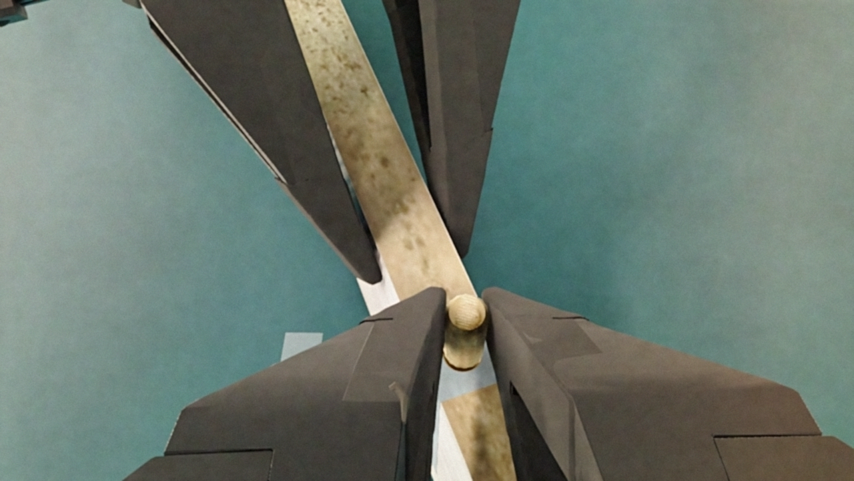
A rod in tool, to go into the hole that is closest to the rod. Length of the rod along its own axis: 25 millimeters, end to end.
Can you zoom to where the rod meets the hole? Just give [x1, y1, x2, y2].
[340, 220, 570, 450]
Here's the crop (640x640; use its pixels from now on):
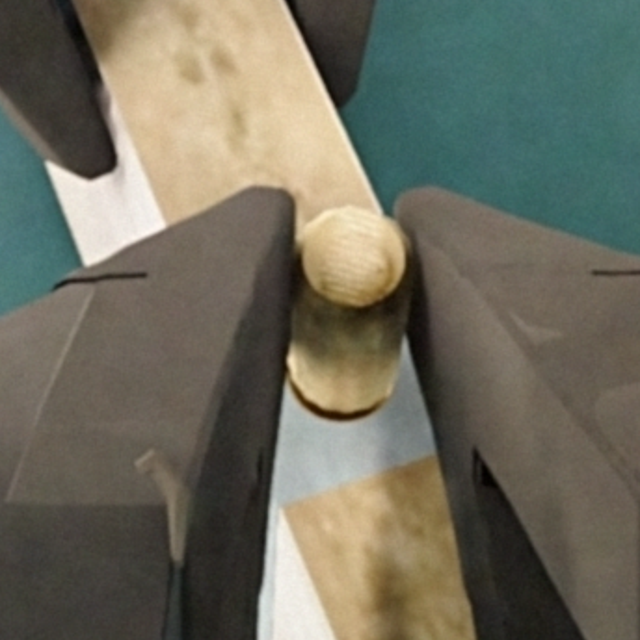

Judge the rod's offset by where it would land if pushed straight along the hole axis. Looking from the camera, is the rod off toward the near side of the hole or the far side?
Near side

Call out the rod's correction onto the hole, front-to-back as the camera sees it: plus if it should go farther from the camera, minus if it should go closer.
+2 mm

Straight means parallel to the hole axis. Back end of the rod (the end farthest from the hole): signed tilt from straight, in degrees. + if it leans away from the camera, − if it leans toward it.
-12°

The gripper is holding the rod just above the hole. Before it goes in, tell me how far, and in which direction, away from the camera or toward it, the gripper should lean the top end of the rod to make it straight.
12 degrees, away from the camera

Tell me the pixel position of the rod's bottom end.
(344, 363)

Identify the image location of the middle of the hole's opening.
(340, 374)

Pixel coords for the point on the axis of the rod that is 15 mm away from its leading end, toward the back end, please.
(349, 303)

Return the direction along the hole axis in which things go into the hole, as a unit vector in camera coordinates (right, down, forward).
[0.01, 0.57, 0.82]

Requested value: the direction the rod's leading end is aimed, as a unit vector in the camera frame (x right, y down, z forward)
[0.01, 0.38, 0.92]

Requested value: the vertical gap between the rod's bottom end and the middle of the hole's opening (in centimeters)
0.5

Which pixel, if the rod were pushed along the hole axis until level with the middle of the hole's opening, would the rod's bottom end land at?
(342, 396)
